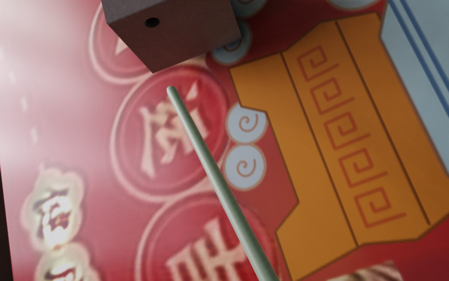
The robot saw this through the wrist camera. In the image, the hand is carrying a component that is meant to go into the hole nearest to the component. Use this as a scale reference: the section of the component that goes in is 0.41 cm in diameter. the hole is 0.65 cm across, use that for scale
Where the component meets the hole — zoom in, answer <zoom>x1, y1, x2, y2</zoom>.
<zoom>30, 0, 230, 200</zoom>
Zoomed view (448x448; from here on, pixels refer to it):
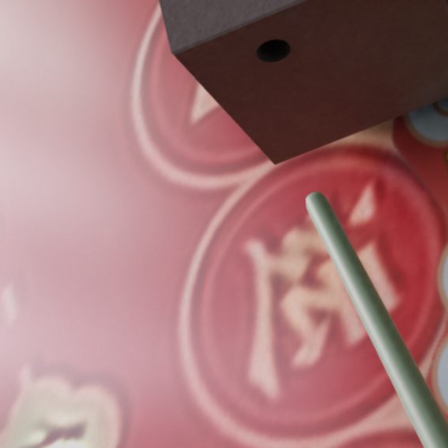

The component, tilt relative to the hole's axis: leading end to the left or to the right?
left

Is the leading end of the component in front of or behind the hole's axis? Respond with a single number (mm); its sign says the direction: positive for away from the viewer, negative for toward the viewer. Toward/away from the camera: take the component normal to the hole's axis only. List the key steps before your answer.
Leading end at (313, 196), hole at (273, 51)
Gap along the axis ≈ 33.8 mm
Pushed straight in, it lands at (269, 39)
Its miss has a component of 12.0 px toward the viewer
Scale that way ≈ 3.4 px/mm
Offset = 12.0 / 3.4 = 3.5 mm
=> -3.5

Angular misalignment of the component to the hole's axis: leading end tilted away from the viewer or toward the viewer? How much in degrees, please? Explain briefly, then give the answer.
If it were straight, the component would be seen about 62° from end-on
It's seen about 47° from end-on
Its tail end leans 62 - 47 = 15° toward the viewer, so its leading end points away from the viewer
=> away, 15 deg

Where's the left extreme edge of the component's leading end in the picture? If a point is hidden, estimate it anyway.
(303, 200)

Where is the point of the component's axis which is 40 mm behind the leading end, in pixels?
(404, 373)

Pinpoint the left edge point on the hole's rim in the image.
(256, 55)

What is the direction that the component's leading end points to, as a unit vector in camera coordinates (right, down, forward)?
[-0.42, -0.73, 0.54]

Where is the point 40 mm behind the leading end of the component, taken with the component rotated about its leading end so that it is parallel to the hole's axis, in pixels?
(373, 412)

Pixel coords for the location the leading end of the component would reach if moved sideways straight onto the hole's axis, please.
(316, 205)
